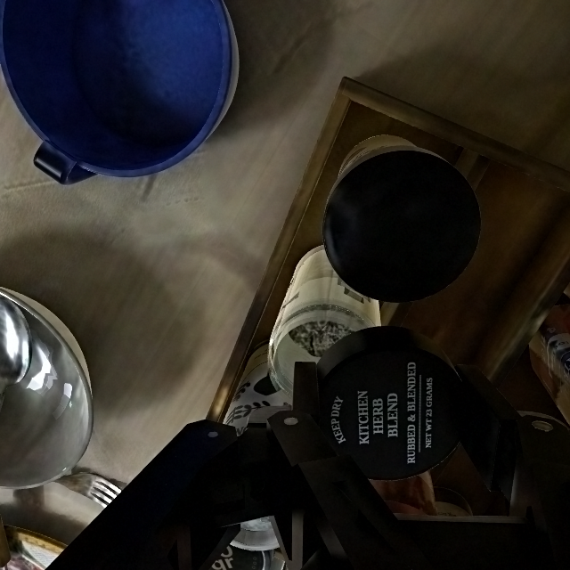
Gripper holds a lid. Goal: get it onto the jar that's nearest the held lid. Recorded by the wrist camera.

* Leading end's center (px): [382, 393]
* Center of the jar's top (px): [323, 368]
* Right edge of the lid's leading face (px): [456, 392]
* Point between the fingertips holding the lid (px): [380, 387]
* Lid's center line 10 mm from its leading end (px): [387, 409]
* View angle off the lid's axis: 32°
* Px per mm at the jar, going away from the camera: 2.3
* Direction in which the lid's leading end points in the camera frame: [0.02, -0.32, 0.95]
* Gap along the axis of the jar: 24.2 mm
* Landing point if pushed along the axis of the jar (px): [379, 358]

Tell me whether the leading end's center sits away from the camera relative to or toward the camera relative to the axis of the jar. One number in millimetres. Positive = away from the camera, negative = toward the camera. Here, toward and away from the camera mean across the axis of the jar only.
-5.5

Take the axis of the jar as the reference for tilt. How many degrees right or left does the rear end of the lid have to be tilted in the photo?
7° left.

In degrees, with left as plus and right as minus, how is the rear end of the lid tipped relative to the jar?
-7°

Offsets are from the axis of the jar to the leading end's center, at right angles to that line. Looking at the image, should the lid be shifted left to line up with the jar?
Yes

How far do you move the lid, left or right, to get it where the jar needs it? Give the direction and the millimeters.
21.2 mm left

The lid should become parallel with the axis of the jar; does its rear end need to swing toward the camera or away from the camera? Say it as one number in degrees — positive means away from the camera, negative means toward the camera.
2
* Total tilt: 7°
